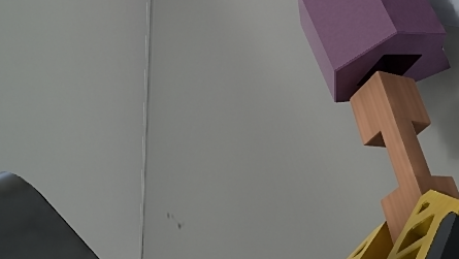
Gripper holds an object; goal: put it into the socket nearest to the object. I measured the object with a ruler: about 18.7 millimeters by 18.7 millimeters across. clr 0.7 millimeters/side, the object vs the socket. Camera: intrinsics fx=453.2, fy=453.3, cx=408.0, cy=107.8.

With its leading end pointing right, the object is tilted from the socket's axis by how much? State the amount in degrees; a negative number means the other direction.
5
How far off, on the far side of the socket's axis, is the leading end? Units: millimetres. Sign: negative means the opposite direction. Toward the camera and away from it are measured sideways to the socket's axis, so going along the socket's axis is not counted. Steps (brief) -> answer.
Leading end at (381, 88), socket at (389, 70)
Gap along the axis ≈ 4.6 mm
Pushed straight in, it lands at (376, 78)
Its miss has a component of 1.9 px away from the camera
Scale that way ≈ 1.07 px/mm
Offset = 1.9 / 1.07 = 1.8 mm
Final answer: 1.8
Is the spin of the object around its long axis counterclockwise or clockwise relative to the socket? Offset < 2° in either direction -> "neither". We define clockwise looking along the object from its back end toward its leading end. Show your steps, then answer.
Across its leading end, its midline runs from (367, 102) to (396, 73)
Matched to the socket, that would run from (369, 102) to (394, 73)
So it's rolled about 5° clockwise
Final answer: Clockwise
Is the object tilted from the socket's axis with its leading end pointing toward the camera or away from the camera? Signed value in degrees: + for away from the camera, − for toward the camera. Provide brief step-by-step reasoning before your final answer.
If it were straight, the object would be seen about 68° from end-on
It's seen about 58° from end-on
Its back end leans 68 - 58 = 10° toward the camera, so its leading end points away from the camera
Final answer: 10
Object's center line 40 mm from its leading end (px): (415, 184)
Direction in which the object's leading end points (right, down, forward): [-0.31, -0.83, 0.47]
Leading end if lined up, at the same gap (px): (394, 80)
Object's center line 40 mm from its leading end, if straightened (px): (427, 183)
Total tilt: 11°
